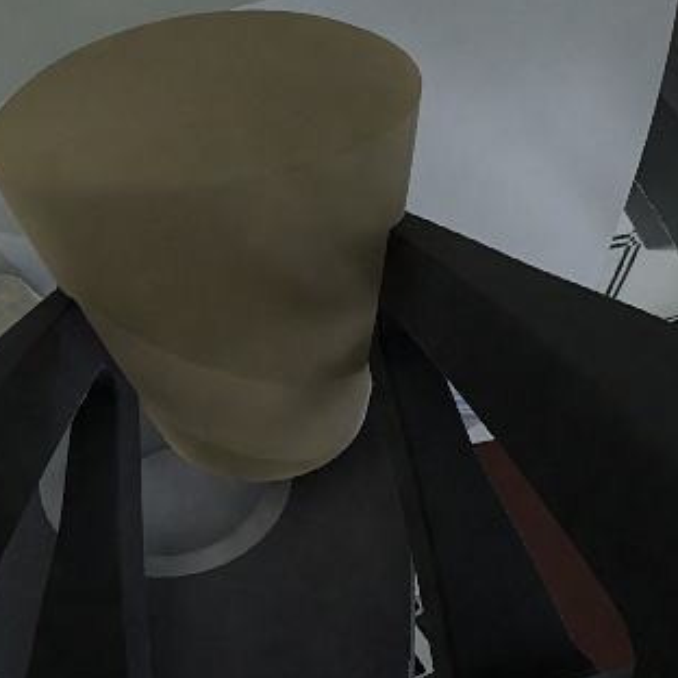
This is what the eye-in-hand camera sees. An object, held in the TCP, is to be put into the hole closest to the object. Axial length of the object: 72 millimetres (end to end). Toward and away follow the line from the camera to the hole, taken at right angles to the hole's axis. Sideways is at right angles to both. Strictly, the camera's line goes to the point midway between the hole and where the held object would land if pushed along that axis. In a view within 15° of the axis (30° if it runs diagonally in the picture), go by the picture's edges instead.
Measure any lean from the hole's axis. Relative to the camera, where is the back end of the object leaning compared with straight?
Away from the camera
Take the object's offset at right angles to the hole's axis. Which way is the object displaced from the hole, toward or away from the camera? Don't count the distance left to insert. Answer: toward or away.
away
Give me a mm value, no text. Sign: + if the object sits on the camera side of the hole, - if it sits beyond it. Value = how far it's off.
-2.4
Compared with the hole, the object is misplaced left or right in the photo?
Right
